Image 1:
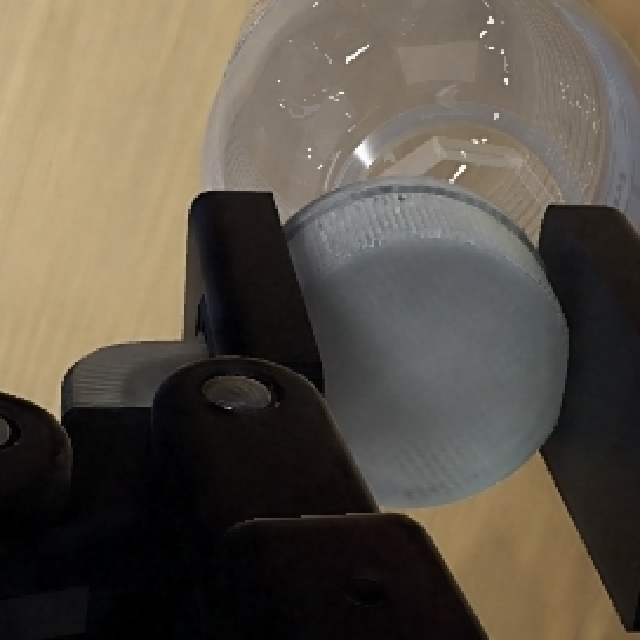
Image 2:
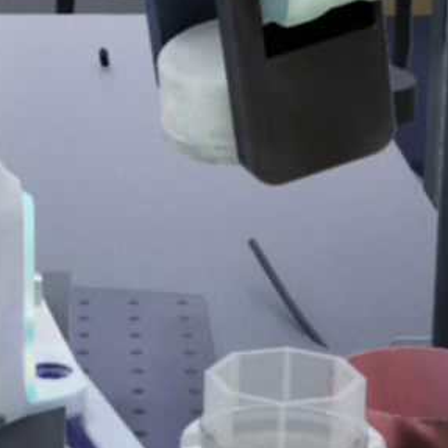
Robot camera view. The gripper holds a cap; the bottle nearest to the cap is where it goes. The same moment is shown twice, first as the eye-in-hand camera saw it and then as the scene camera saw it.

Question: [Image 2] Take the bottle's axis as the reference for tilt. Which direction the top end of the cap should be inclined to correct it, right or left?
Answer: It should be inclined to the right.
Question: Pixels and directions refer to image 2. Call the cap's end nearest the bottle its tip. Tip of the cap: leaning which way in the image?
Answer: Right
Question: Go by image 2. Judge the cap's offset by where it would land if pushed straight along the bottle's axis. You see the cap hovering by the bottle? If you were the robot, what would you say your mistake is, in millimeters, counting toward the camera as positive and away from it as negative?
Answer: -8.8 mm
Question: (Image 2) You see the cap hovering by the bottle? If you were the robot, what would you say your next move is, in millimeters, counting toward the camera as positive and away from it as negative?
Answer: +8.8 mm
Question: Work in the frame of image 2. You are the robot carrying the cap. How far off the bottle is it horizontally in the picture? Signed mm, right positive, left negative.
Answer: -4.7 mm
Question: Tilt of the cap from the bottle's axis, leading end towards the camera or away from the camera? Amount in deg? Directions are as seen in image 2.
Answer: 12 degrees away
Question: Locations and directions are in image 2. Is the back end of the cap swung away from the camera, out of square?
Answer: No
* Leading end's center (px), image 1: (394, 317)
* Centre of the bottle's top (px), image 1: (465, 247)
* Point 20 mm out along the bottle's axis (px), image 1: (484, 284)
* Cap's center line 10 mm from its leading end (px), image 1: (412, 366)
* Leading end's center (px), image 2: (260, 121)
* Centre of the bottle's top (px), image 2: (285, 375)
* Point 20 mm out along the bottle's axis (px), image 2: (289, 245)
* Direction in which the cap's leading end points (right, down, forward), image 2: [0.14, 0.89, 0.43]
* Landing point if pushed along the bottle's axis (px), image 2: (254, 352)
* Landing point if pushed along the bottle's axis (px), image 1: (375, 244)
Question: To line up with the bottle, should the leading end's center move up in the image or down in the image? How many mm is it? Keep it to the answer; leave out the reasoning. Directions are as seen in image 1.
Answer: 0.1 mm down
